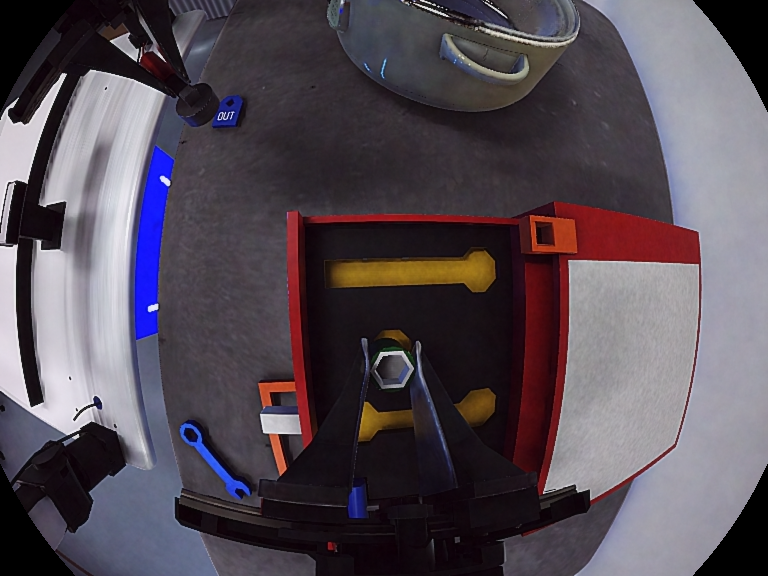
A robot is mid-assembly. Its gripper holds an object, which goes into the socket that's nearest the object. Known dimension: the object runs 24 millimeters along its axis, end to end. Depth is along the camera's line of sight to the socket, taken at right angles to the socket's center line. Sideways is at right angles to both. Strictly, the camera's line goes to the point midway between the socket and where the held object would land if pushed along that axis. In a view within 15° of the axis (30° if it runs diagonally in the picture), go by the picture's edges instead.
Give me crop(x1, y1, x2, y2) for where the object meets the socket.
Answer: crop(320, 320, 420, 420)
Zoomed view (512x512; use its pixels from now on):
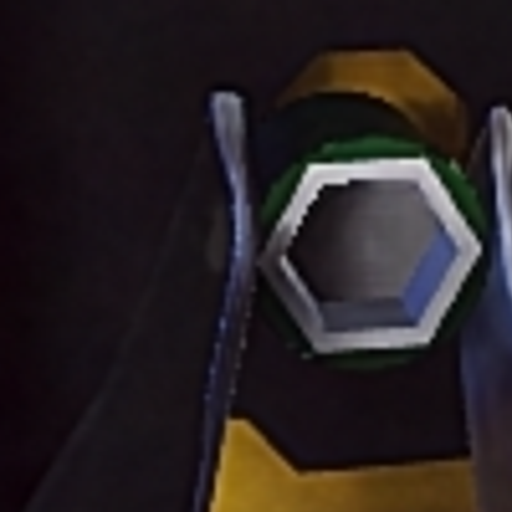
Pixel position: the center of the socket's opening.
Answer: (365, 154)
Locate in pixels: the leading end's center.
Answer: (336, 193)
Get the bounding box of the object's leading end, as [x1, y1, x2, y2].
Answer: [231, 90, 440, 292]
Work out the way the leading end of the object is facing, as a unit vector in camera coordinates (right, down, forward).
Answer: [-0.12, 0.00, 0.99]
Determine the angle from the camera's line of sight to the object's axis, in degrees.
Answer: 15 degrees
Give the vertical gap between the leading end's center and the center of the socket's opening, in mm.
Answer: 16.6 mm
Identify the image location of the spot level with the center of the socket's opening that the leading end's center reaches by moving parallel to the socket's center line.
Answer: (318, 157)
